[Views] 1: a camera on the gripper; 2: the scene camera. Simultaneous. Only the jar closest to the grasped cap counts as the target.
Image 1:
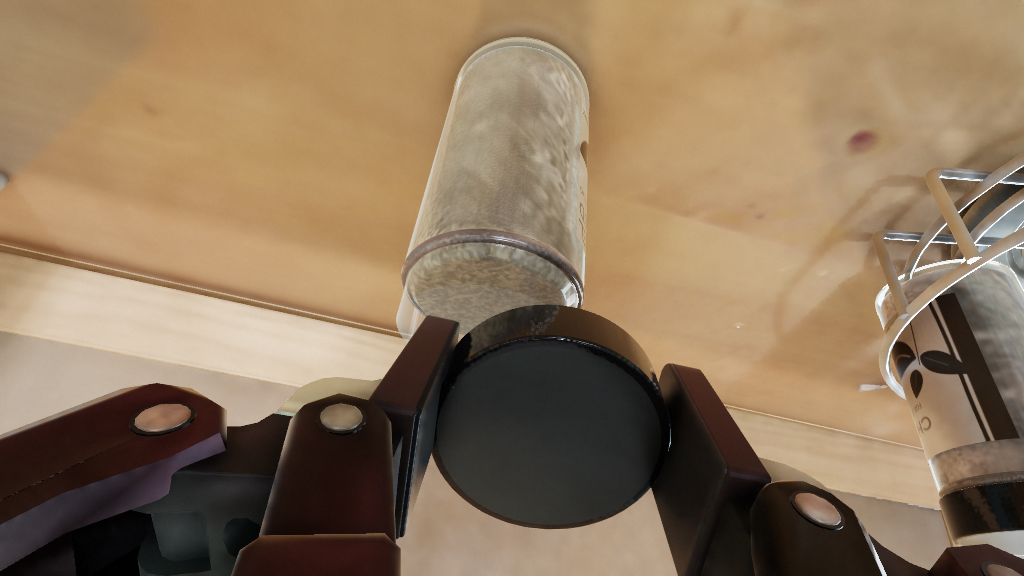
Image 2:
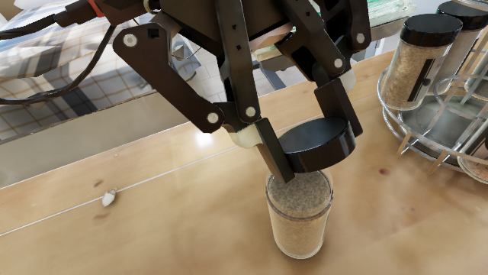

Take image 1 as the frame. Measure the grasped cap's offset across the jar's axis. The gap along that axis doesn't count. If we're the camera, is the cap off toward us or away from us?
toward us
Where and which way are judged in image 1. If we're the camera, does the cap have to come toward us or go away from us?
away from us
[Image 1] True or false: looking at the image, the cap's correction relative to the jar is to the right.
False
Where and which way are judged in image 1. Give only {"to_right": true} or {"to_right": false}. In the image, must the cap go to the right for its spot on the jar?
{"to_right": false}
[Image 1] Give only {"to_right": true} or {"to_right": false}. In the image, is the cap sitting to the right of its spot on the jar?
{"to_right": true}
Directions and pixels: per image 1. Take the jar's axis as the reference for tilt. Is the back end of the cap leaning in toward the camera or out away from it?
toward
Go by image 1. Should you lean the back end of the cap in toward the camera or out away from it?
away
